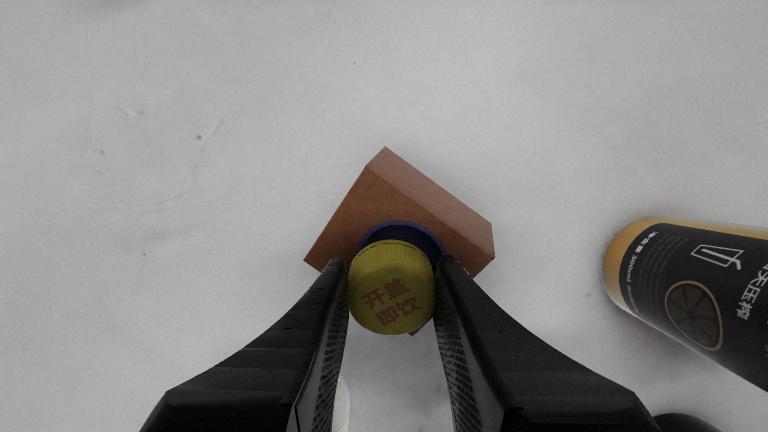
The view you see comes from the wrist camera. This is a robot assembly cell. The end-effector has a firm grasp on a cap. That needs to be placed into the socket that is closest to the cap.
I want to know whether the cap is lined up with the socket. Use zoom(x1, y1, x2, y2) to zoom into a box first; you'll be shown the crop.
zoom(300, 170, 470, 340)
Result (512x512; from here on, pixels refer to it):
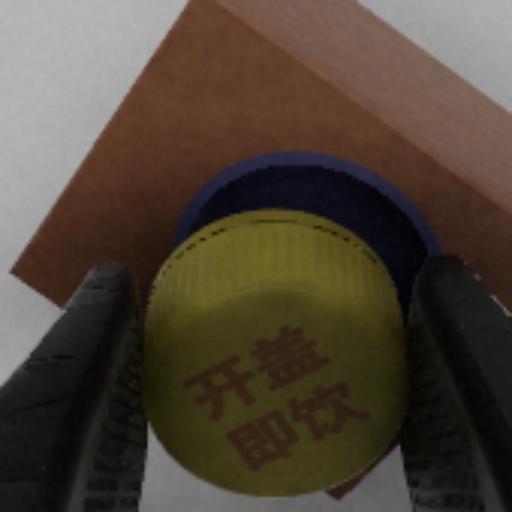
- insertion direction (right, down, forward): [0.22, -0.40, 0.89]
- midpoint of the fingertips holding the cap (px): [275, 330]
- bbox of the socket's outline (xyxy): [184, 164, 433, 384]
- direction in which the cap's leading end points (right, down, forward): [0.00, -0.40, 0.92]
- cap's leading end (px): [273, 319]
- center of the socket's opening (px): [306, 279]
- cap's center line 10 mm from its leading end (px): [274, 369]
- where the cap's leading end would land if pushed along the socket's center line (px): [281, 297]
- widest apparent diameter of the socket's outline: 254 px
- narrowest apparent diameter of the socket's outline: 213 px

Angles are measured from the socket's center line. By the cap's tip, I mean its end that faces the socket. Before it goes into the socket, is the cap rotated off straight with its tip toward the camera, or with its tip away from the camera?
It's rotated with its tip away from the camera.

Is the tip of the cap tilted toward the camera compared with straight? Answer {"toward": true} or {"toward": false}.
{"toward": false}
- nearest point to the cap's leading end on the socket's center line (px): [298, 300]
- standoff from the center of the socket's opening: 5 mm

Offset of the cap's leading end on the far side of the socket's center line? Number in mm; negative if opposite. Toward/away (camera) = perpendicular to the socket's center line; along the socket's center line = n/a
4

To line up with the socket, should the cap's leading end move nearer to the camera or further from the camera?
nearer
